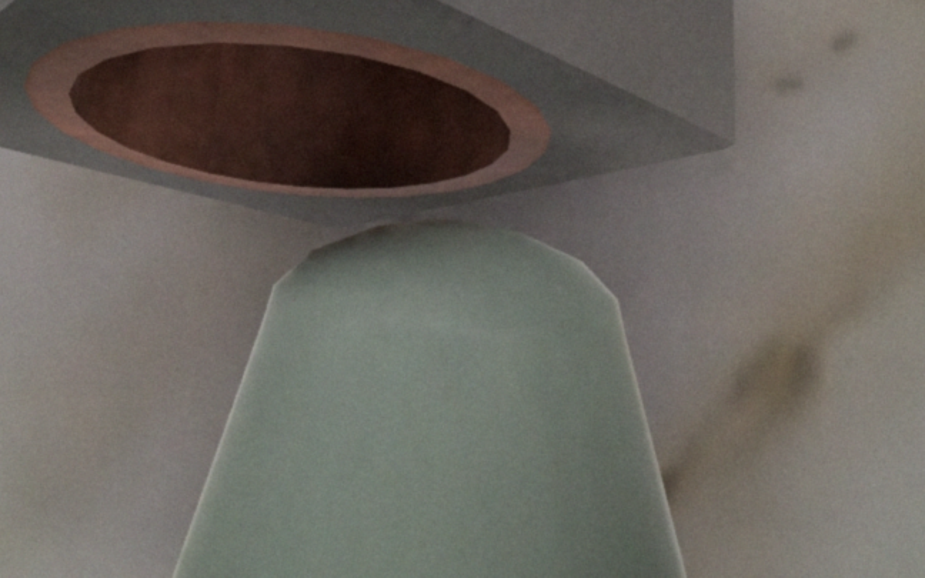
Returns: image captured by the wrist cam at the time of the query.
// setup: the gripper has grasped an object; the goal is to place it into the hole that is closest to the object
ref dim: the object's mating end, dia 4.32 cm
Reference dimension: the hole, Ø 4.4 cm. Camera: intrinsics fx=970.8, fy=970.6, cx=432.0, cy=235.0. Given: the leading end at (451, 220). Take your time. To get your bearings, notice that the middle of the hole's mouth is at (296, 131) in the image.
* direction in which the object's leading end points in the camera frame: [0.06, -1.00, 0.04]
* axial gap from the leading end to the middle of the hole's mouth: 8.5 mm
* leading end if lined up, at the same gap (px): (289, 211)
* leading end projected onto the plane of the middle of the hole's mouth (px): (455, 140)

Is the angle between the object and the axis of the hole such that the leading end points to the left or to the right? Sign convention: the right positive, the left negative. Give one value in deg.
-0.7

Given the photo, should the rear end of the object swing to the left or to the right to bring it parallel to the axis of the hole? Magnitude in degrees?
left, 0.7°

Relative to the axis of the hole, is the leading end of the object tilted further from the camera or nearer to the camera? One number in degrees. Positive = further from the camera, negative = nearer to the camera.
-10.3

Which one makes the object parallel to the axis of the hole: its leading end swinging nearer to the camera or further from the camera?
further

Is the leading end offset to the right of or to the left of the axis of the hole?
right

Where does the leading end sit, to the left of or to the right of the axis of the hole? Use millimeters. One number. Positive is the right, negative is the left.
16.4
